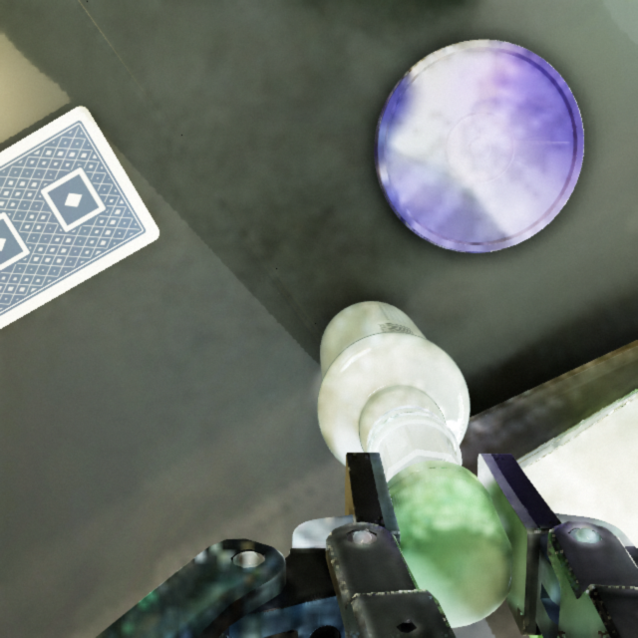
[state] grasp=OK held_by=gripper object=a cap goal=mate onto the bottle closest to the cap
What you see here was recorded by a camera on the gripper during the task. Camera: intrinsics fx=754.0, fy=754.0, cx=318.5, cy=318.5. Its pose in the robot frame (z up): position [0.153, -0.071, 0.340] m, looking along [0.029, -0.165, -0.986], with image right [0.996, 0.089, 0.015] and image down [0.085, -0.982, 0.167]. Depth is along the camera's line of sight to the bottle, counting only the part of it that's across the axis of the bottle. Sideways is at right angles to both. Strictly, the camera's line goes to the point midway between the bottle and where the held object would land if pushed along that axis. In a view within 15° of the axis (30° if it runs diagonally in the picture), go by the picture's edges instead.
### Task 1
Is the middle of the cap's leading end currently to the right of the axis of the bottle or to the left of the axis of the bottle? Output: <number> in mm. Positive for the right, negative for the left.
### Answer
-0.3
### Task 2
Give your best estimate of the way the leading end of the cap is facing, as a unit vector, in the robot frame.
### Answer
[-0.02, 0.13, -0.99]
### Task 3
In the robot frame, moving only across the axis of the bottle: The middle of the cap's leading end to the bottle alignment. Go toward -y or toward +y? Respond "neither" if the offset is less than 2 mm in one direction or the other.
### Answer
neither
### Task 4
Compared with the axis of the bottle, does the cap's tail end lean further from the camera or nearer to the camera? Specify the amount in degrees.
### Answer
further, 7 deg
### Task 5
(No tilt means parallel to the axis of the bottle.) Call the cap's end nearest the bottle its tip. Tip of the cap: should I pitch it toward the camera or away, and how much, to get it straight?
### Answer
Away, 7°
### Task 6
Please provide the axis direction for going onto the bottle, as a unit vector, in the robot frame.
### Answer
[0.00, 0.00, -1.00]
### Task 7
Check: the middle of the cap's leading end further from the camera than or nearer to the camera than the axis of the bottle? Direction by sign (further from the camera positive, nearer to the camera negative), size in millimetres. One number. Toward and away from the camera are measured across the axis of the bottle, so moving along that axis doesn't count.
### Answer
0.1
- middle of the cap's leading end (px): [432, 511]
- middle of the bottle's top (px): [425, 490]
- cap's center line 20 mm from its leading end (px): [449, 567]
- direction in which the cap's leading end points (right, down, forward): [-0.02, -0.30, 0.95]
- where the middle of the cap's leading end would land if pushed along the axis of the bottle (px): [424, 491]
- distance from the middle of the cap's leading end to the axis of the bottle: 0.4 mm
